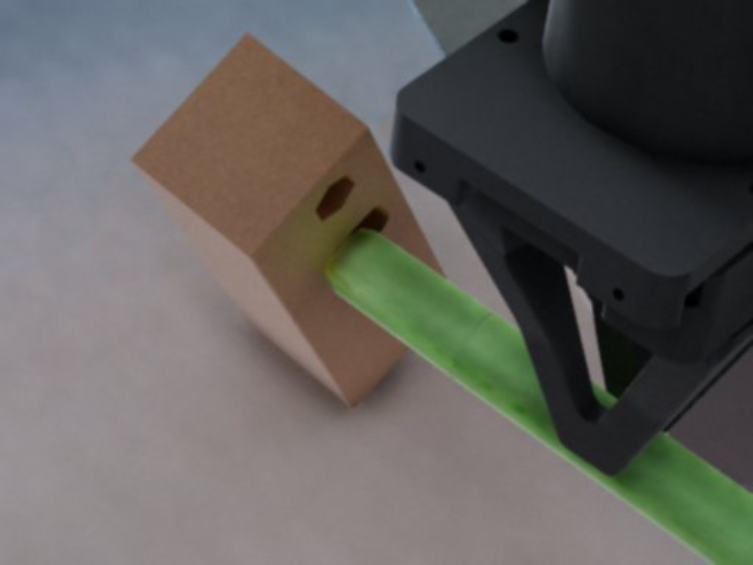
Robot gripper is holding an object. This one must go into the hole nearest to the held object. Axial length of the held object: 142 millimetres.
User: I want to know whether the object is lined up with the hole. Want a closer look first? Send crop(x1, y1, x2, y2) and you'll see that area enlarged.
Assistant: crop(250, 140, 590, 480)
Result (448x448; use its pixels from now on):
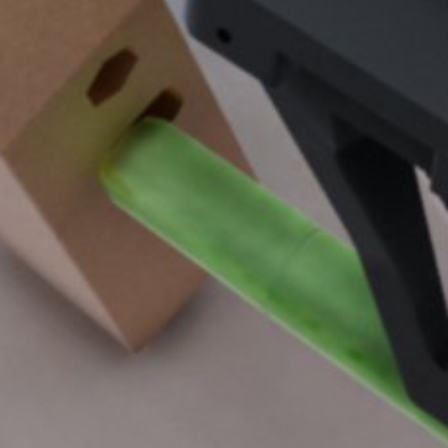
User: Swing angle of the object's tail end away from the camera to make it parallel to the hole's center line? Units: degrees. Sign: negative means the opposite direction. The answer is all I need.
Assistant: +1
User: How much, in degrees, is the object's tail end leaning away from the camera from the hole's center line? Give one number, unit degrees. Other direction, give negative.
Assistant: -1
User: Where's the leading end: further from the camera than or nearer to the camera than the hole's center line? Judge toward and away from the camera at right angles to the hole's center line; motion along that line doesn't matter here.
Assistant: nearer
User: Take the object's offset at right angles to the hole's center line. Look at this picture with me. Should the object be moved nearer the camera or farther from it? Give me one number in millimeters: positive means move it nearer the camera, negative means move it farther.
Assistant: -4.0 mm
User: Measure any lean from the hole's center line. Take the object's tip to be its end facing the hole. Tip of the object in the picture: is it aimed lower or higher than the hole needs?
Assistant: lower
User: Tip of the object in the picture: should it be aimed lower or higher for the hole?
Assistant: higher
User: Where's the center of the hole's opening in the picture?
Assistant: (144,131)
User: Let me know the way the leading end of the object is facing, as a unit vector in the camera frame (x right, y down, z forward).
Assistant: [-0.75, -0.53, 0.40]
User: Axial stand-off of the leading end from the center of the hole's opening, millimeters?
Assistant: 0.7 mm
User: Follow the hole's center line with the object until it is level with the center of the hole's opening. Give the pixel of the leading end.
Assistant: (120,146)
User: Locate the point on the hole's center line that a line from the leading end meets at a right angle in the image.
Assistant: (147,133)
